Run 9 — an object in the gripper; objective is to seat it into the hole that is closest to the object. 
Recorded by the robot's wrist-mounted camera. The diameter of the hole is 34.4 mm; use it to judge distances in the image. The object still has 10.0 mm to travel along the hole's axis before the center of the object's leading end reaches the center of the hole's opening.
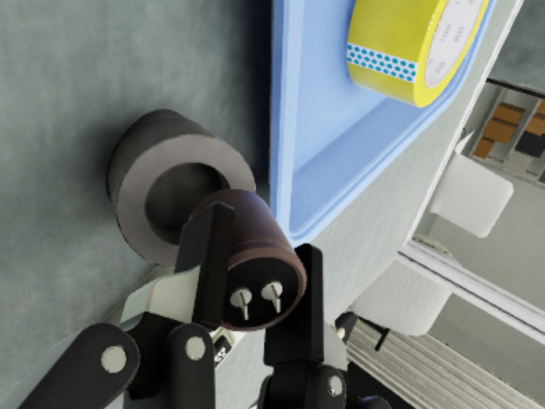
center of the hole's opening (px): (190, 205)
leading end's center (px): (229, 225)
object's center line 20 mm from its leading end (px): (241, 257)
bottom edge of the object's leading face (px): (228, 260)
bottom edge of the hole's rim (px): (192, 245)
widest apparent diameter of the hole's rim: 90 px
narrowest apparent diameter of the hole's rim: 81 px
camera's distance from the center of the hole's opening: 15.9 cm
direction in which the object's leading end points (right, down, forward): [-0.25, -0.49, 0.83]
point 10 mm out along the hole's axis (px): (197, 215)
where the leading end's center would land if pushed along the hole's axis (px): (221, 215)
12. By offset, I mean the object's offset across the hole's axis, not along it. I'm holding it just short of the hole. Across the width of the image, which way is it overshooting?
To the right.
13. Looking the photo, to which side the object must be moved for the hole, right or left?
Left
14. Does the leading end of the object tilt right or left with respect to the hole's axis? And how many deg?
7° right
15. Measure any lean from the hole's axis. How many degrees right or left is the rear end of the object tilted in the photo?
7° left.
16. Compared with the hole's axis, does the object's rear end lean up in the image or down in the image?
down
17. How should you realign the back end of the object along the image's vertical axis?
Tilt it up
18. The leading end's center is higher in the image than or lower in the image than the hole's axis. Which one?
lower
